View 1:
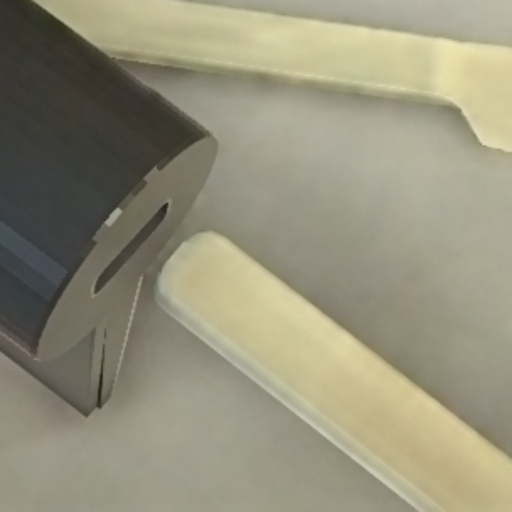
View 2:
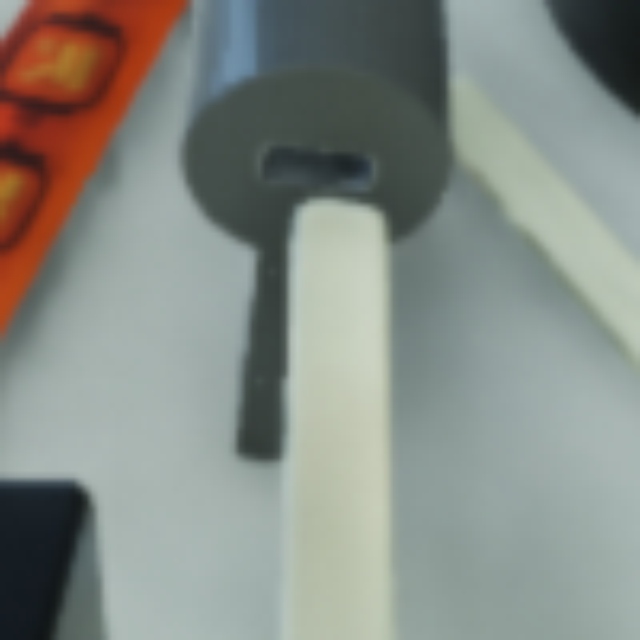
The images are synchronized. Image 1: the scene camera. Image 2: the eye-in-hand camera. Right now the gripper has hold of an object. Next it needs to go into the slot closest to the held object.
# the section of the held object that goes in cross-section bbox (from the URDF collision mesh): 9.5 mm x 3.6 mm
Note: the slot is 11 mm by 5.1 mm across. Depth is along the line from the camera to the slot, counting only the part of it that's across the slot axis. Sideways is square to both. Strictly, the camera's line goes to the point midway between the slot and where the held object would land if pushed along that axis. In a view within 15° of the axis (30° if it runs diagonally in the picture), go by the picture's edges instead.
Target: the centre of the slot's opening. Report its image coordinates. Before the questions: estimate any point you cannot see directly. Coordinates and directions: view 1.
(131, 247)
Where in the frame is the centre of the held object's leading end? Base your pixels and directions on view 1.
(172, 255)
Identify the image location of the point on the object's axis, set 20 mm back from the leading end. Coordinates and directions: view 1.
(327, 376)
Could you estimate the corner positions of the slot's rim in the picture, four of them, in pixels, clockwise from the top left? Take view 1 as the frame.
(169, 197), (165, 218), (93, 298), (95, 278)
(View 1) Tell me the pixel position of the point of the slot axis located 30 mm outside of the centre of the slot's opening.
(373, 428)
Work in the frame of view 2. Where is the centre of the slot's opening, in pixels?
(316, 168)
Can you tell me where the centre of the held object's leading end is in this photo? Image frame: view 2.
(339, 207)
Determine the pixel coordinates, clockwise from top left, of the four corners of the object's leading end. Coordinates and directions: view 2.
(297, 192), (386, 201), (380, 223), (293, 214)
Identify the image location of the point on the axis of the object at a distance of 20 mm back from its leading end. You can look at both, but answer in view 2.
(338, 377)
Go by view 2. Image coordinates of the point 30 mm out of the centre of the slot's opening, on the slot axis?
(312, 407)
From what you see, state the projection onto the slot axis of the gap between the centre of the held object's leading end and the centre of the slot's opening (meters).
0.0033 m
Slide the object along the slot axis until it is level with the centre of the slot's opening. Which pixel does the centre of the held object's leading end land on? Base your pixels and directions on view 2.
(339, 184)
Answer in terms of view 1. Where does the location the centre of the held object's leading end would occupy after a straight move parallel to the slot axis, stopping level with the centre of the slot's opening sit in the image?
(147, 236)
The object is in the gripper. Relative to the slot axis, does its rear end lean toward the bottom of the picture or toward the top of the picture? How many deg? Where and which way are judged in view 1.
Down, 1.2 deg
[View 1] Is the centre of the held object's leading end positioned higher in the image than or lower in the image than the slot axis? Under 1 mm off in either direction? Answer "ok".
Higher
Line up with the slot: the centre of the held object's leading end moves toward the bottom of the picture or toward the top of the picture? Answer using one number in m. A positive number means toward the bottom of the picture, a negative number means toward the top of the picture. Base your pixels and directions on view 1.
0.0018
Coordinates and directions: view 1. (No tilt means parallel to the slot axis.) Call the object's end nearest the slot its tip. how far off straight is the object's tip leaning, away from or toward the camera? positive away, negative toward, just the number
-5.6°
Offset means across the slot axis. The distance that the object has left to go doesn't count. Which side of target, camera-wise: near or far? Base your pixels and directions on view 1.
Far.
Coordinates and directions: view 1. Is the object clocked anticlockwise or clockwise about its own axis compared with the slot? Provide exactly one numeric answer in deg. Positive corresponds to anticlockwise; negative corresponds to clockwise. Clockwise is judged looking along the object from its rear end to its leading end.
-0.3
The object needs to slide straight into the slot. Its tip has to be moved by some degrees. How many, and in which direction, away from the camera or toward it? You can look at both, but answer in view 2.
5.7 degrees, away from the camera.
